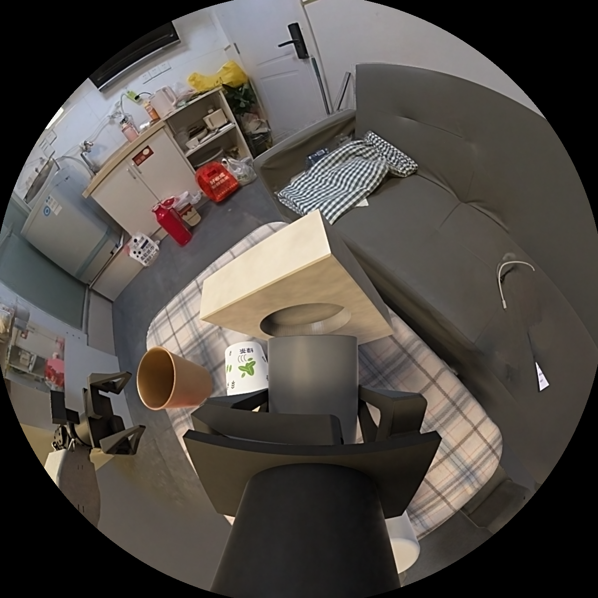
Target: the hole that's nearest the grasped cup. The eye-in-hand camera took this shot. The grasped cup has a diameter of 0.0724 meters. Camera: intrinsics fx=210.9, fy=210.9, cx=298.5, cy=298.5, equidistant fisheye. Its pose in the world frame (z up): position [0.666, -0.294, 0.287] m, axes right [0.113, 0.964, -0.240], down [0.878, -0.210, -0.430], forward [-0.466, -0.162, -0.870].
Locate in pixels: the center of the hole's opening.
(305, 324)
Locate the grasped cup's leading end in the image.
(312, 339)
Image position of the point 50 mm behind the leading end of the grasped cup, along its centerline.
(313, 400)
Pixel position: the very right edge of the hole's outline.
(350, 317)
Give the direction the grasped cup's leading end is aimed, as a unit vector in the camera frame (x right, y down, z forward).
[-0.01, -0.96, 0.29]
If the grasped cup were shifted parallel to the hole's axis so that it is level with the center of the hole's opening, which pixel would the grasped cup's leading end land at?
(310, 326)
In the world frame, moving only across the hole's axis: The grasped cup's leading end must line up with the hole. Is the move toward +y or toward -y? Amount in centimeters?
-y, 0.24 cm
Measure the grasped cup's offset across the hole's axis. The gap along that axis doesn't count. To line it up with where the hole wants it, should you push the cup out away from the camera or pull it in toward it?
Pull in
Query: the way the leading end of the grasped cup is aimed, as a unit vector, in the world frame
[-0.97, 0.15, 0.17]
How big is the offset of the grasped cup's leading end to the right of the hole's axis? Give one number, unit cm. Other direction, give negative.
+0.36
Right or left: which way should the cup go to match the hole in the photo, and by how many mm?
Left, 3.6 mm
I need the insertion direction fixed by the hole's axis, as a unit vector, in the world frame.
[-1.00, 0.00, 0.00]
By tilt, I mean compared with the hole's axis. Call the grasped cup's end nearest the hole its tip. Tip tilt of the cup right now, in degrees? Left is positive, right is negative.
-7°
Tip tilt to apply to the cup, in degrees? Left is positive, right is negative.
+7°
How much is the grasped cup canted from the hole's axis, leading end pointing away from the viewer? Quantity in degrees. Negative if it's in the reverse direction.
-11
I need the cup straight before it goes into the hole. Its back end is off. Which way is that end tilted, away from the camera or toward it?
Away from the camera.
